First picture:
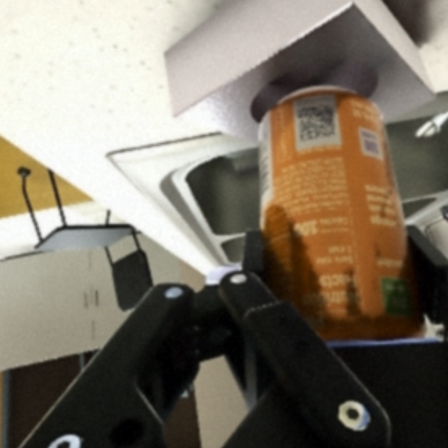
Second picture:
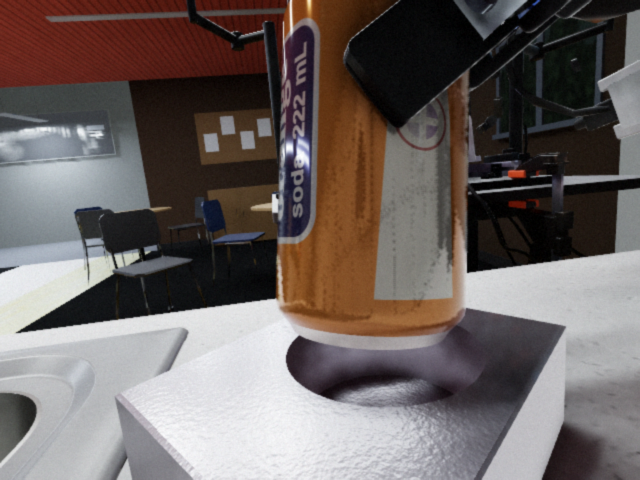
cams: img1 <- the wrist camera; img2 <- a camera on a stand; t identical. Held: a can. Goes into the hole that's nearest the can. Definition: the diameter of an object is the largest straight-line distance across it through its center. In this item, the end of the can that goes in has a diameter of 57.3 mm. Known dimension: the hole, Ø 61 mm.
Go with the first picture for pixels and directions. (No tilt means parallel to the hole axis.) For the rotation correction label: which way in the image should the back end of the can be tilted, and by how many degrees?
Right, 8°
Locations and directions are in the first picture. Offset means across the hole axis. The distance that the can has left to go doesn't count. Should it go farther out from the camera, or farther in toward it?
Farther in toward the camera, 4 mm.
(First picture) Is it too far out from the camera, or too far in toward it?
Too far out from the camera, 4 mm.
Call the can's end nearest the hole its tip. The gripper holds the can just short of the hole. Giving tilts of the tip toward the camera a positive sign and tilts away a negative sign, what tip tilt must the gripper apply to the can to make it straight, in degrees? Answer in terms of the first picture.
+10°
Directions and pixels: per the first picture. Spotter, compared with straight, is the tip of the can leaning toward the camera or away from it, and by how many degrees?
Away from the camera, 10°
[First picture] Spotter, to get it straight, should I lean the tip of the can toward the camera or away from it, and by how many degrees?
Toward the camera, 10°
